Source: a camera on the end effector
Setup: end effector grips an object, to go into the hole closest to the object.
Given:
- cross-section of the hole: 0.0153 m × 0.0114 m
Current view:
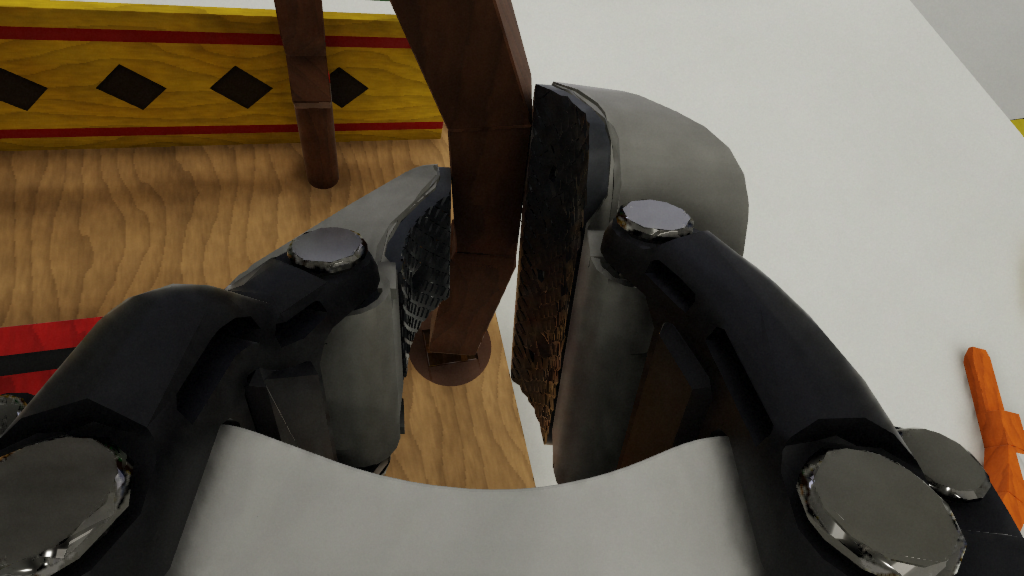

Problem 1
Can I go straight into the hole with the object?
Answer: Not yet. Twist the object 14° counterclockwise, as seen from its tail end. Then slide it straight in.
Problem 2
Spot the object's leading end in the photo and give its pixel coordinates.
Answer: [451, 341]
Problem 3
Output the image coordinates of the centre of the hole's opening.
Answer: [450, 344]
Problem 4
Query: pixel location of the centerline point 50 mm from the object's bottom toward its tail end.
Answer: [475, 268]
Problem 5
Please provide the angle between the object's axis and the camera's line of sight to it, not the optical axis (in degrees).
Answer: 22°
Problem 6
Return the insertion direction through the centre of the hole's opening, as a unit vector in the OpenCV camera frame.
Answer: [-0.23, 0.42, 0.88]
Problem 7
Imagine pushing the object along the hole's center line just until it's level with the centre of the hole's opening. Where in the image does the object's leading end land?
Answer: [450, 344]
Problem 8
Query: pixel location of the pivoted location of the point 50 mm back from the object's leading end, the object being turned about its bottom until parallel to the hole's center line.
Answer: [478, 274]
